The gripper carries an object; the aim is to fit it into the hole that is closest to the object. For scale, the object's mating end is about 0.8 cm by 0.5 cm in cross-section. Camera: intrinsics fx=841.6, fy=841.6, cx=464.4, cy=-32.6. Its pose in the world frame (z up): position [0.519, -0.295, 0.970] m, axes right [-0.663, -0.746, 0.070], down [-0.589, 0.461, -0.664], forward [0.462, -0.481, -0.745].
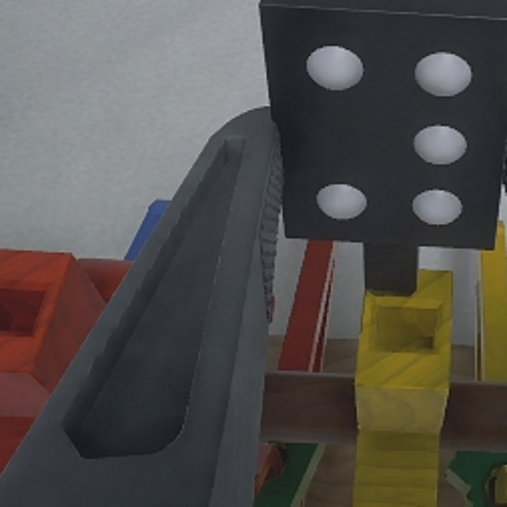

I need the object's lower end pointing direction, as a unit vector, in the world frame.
[-0.19, 0.14, -0.97]
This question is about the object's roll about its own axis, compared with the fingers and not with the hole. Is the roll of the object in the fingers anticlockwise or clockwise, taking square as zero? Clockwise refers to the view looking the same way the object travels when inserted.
clockwise
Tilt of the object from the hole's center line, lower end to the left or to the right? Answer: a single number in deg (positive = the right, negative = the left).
1
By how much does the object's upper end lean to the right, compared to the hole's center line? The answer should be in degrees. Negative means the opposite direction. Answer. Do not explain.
-1
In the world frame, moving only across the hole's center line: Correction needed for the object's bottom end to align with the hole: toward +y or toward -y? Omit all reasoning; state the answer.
+y
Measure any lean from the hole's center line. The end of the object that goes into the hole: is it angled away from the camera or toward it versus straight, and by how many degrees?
Toward the camera, 14°
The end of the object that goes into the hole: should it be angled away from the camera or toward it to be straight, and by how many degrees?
Away from the camera, 14°
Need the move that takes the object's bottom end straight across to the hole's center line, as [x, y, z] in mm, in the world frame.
[-5.2, 1.3, 0.0]
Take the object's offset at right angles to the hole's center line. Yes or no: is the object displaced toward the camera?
No
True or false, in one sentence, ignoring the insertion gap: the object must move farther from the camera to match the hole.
False, it must not move farther from the camera.
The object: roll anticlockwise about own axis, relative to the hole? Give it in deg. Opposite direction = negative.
-1
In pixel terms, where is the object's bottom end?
(392, 288)
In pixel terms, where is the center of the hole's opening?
(406, 325)
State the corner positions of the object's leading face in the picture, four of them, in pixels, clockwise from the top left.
(371, 275), (415, 278), (413, 300), (368, 298)
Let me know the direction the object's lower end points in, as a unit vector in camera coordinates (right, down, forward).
[-0.05, 0.82, 0.57]
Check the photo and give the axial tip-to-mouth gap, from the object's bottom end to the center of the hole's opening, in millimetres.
2.4
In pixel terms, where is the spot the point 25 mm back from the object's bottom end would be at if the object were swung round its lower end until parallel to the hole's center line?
(393, 216)
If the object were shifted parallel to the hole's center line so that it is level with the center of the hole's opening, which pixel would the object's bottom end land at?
(391, 293)
